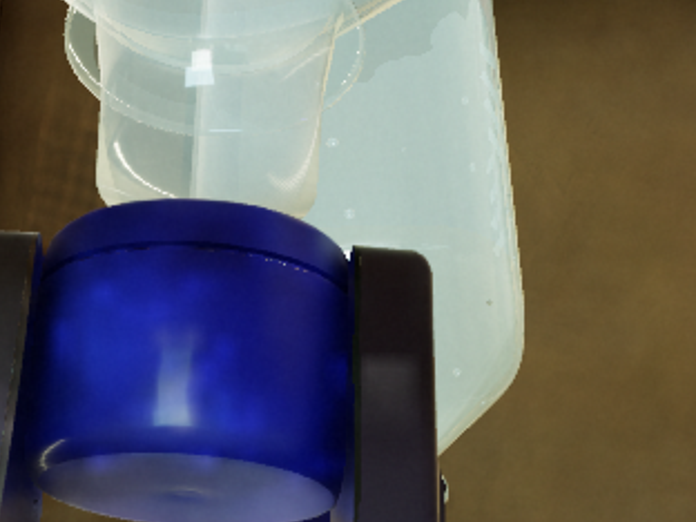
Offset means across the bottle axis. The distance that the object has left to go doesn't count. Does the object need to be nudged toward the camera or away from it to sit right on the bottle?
Away from it

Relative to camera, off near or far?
Near

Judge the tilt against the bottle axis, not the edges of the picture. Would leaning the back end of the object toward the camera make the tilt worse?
No

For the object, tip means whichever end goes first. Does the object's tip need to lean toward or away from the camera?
It needs to lean away from the camera.

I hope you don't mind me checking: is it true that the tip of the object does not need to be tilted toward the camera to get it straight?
Yes
